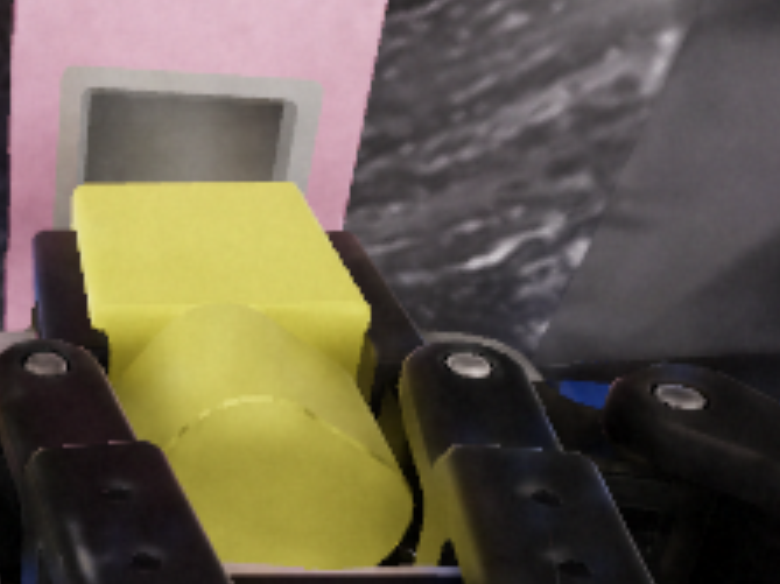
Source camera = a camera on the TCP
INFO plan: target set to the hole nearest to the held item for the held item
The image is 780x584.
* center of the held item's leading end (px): x=177, y=283
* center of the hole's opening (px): x=178, y=191
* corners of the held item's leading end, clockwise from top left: x=73, y=183, x=299, y=180, x=274, y=375, x=67, y=376
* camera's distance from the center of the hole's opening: 21.5 cm
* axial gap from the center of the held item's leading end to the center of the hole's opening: 37.3 mm
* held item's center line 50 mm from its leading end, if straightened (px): x=167, y=493
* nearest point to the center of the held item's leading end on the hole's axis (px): x=171, y=294
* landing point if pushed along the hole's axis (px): x=183, y=181
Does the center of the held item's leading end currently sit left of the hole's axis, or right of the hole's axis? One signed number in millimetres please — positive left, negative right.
-0.8
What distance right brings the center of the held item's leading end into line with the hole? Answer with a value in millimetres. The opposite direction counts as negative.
-0.8
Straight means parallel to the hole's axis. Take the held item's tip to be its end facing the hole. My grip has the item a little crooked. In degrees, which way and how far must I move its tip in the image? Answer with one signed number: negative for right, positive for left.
-9°
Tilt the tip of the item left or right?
Right
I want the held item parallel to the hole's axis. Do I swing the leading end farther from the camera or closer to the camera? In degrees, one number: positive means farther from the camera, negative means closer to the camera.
-2
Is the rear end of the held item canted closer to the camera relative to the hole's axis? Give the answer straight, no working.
yes
